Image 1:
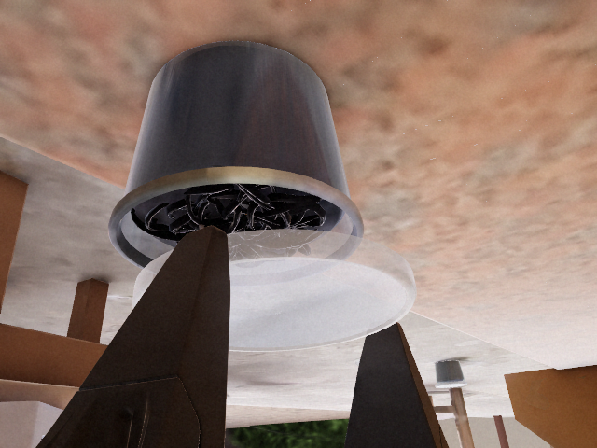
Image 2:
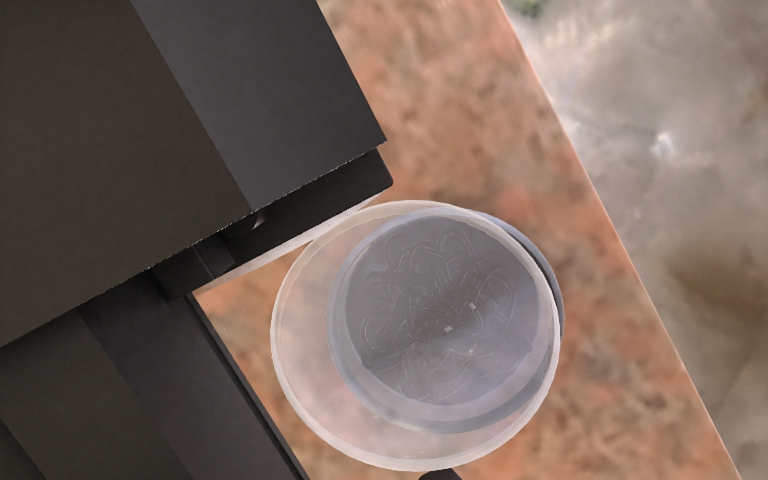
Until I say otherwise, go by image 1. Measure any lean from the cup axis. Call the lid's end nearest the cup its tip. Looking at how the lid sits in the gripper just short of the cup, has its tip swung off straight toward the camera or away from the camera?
Its tip has swung 3° away from the camera.

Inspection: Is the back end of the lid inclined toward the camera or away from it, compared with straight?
The back end is inclined 3° toward the camera.

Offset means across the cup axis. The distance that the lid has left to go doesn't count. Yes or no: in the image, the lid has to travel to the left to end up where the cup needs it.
Yes
